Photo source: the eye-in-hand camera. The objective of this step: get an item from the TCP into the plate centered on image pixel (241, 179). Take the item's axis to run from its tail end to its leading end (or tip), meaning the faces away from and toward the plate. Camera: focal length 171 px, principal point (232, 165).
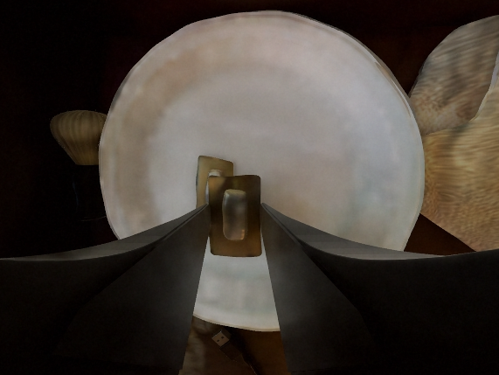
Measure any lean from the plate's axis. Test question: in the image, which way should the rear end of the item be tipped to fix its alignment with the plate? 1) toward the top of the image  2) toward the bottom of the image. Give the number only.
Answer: 1
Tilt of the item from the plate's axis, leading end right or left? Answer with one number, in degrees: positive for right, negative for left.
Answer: -6
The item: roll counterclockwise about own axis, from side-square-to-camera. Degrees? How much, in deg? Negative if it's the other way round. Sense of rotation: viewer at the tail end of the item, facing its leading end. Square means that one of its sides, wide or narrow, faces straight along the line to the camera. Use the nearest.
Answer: 6
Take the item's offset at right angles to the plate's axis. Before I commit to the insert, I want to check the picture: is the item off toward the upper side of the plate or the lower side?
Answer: It's off toward the lower side in the picture.
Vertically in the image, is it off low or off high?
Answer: Low
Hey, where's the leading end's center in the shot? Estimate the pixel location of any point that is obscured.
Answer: (234, 216)
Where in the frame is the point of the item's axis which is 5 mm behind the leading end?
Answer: (234, 220)
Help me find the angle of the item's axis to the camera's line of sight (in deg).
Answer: 27°
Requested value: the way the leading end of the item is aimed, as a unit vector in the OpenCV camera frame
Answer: [0.04, -0.17, 0.98]
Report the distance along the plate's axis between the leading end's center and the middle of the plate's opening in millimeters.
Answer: Can't tell exactly when looking along the axis: roughly 18 to 33 mm. A look from the side would settle it.
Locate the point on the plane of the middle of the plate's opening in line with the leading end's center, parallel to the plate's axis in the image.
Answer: (237, 208)
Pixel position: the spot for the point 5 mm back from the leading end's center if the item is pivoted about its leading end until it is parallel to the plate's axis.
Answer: (233, 219)
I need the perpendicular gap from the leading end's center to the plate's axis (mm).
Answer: 23.5 mm
